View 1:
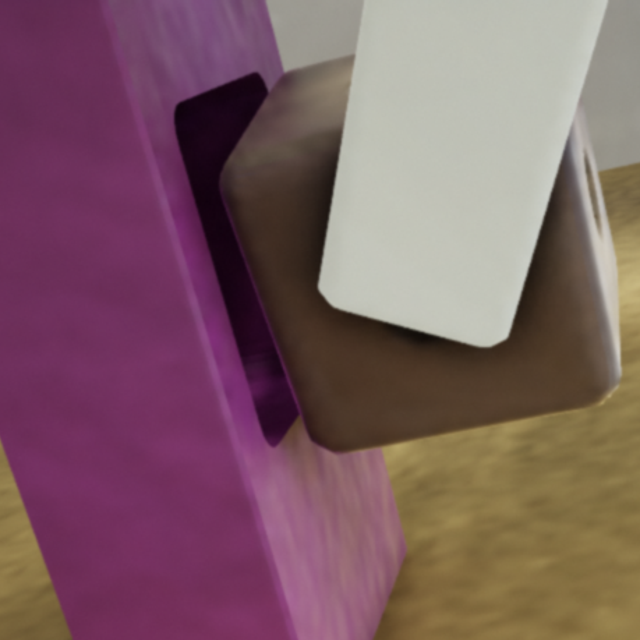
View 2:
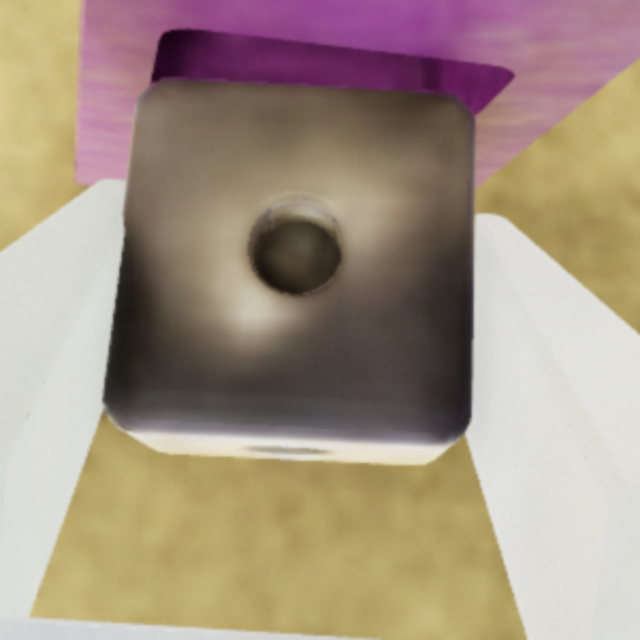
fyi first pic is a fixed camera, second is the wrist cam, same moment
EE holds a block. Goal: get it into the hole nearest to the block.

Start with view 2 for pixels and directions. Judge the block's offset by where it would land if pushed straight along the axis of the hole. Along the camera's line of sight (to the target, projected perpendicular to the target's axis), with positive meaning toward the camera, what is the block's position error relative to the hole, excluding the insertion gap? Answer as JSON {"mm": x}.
{"mm": -1.9}

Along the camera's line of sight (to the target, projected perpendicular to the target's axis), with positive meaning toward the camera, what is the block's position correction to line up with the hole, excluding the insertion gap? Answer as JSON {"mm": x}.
{"mm": 1.9}
